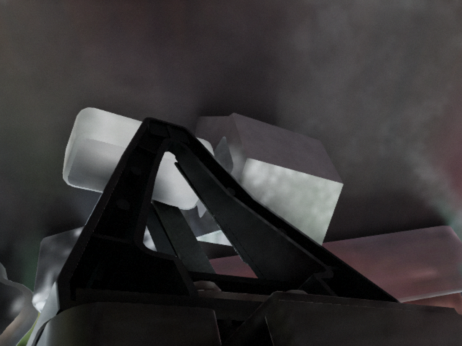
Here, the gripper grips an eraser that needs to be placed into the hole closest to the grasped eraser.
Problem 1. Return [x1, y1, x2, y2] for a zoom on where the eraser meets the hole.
[70, 40, 300, 270]
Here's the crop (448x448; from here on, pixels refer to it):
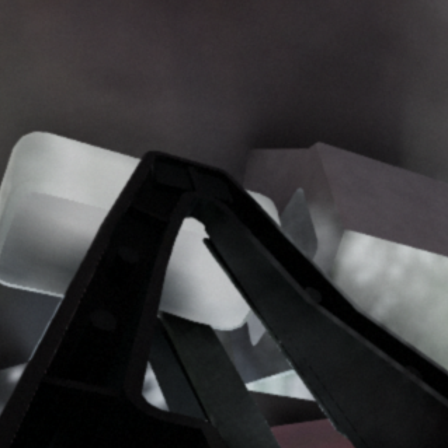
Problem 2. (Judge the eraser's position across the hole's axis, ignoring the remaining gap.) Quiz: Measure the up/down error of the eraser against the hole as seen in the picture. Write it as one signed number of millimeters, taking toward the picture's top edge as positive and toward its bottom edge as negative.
-0.8 mm
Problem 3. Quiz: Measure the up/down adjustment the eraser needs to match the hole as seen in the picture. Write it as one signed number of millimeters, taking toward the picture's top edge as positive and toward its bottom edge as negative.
+0.8 mm
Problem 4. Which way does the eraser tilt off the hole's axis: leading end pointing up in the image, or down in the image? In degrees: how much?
0 deg
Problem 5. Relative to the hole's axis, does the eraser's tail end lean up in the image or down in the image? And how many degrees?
0 deg
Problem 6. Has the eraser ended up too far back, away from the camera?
Yes
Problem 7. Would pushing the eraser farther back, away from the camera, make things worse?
Yes
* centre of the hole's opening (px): (276, 267)
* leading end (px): (262, 268)
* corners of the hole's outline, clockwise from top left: (300, 182), (320, 248), (252, 350), (239, 282)
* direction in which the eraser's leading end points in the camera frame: [0.87, 0.22, 0.45]
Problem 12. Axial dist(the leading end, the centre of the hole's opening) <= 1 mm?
yes
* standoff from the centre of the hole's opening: 0.6 mm
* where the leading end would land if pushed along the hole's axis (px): (265, 269)
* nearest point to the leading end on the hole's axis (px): (273, 266)
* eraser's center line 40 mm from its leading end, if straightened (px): (16, 210)
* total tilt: 0 deg
